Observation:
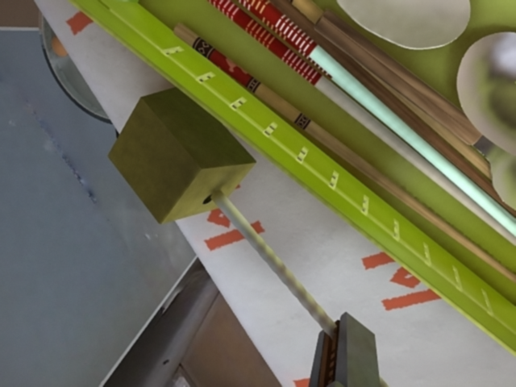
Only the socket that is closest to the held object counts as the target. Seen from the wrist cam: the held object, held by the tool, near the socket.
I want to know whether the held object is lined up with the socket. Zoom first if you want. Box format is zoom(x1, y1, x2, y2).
zoom(170, 170, 270, 270)
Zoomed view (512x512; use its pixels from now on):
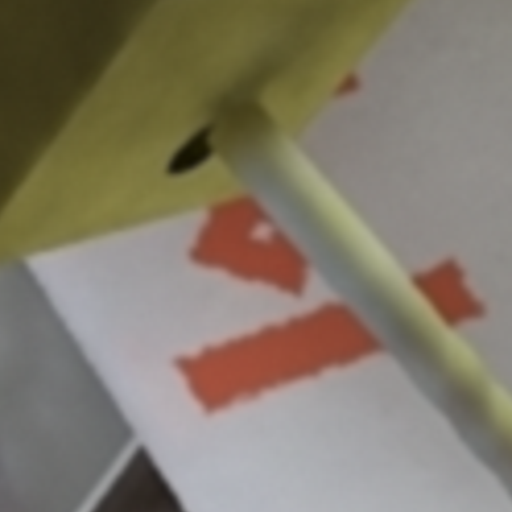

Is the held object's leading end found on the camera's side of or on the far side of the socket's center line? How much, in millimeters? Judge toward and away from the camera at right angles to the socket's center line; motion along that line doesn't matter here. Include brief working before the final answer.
Leading end at x=229, y=118, socket at x=198, y=148
Gap along the axis ≈ 1.4 mm
Pushed straight in, it lands at x=220, y=107
Its miss has a component of 18.4 px towards the camera
Scale that way ≈ 3.61 px/mm
Offset = 18.4 / 3.61 = 5.1 mm
So: Camera's side, 5.1 mm

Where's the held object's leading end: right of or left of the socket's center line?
Right
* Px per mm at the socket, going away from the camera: 3.5
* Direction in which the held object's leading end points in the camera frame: [-0.64, -0.72, 0.25]
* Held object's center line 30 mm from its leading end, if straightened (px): x=437, y=365
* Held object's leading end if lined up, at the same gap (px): x=207, y=159
